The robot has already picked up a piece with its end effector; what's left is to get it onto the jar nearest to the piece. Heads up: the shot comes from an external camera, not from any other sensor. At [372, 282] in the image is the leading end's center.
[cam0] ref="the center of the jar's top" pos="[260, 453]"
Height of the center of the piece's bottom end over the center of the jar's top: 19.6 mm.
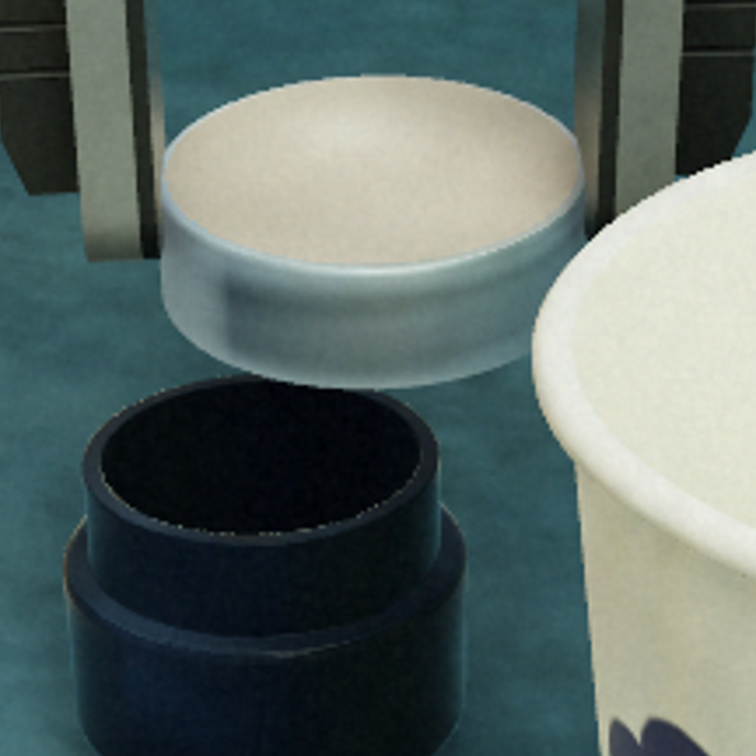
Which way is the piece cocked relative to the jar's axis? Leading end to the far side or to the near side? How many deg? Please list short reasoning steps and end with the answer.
Leading end at [372, 282]
10 mm back along its center line: [371, 185]
If it were straight, that would be at [370, 182]
The difference has a component of 2.9 px to the near side
At about 4.24 px/mm, that's 2.9 / 4.24 = 0.7 mm
Its back end leans asin(0.7 / 10) = 4° that way, so its leading end points to the far side
Answer: 4° to the far side

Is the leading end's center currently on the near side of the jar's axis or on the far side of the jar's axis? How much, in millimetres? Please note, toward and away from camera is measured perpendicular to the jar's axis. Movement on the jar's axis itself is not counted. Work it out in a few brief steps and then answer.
Leading end at [372, 282], jar at [260, 453]
Gap along the axis ≈ 19.6 mm
Pushed straight on, it lands at [374, 463]
Its miss has a component of 14.1 px to the near side
Scale that way ≈ 4.78 px/mm
Offset = 14.1 / 4.78 = 2.9 mm
Answer: 2.9 mm to the near side
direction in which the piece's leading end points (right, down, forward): [0.05, 0.78, 0.63]
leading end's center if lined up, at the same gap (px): [252, 273]
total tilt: 4°
